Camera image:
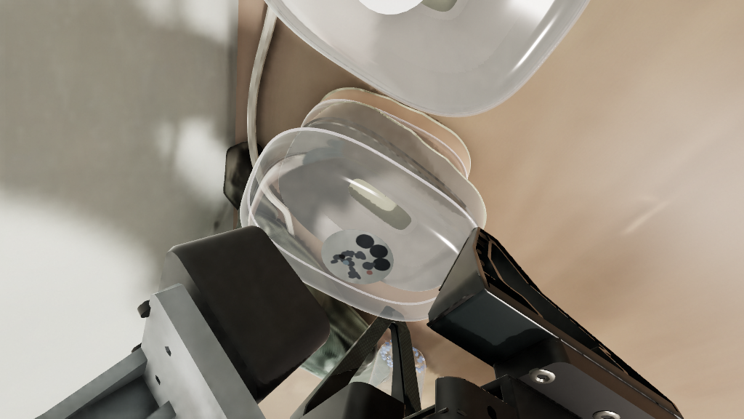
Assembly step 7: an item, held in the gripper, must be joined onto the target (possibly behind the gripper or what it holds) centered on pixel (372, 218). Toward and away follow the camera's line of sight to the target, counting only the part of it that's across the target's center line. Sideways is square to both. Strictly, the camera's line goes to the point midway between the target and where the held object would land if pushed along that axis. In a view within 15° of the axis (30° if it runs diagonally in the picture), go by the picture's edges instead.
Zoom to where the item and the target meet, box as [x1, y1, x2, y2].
[210, 30, 560, 380]
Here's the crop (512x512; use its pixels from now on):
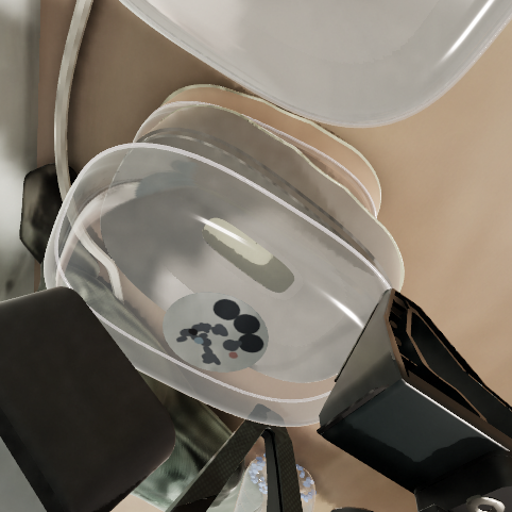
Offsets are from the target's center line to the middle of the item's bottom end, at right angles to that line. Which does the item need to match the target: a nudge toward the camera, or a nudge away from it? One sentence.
It needs a nudge away from the camera.
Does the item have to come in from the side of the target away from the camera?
No
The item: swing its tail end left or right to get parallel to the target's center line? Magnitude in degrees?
left, 9 degrees
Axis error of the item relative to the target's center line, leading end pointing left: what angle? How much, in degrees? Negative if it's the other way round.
9
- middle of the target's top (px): (237, 276)
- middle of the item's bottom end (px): (225, 296)
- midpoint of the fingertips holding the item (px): (323, 367)
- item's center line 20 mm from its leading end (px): (216, 330)
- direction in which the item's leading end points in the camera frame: [0.14, -0.55, 0.83]
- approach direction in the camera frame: [0.29, -0.52, 0.81]
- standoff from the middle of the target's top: 17.0 mm
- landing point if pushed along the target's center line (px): (237, 273)
